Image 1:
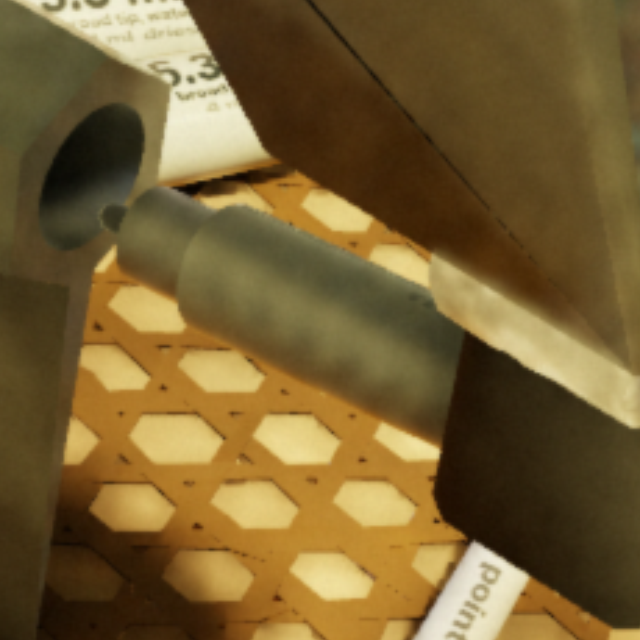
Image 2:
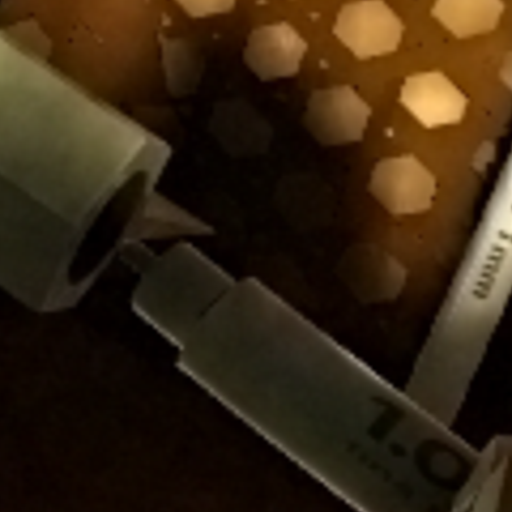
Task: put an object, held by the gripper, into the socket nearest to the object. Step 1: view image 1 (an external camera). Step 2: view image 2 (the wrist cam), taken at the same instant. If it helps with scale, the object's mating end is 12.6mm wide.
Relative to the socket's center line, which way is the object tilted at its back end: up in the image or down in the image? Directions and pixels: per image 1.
Up

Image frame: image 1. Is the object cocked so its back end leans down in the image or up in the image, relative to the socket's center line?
Up

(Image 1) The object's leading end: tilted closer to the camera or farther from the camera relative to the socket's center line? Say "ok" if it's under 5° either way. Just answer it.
Farther

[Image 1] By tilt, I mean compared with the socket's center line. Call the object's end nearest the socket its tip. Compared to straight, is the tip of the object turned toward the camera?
No

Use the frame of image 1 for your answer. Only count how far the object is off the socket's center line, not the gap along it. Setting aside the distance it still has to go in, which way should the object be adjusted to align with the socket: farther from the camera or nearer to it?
Nearer

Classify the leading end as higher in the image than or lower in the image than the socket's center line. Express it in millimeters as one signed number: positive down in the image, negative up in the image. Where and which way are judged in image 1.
+2.3

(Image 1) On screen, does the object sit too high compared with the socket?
No
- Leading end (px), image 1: (103, 212)
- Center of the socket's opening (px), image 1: (93, 177)
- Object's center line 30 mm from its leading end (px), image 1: (376, 345)
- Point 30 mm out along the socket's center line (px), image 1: (377, 340)
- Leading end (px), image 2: (124, 244)
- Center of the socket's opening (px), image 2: (107, 228)
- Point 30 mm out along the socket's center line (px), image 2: (346, 385)
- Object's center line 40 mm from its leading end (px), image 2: (415, 486)
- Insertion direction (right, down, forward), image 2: [-0.85, -0.53, 0.07]
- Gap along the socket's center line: 1.9 mm
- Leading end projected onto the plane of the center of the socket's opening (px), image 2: (109, 234)
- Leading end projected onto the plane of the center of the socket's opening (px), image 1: (84, 201)
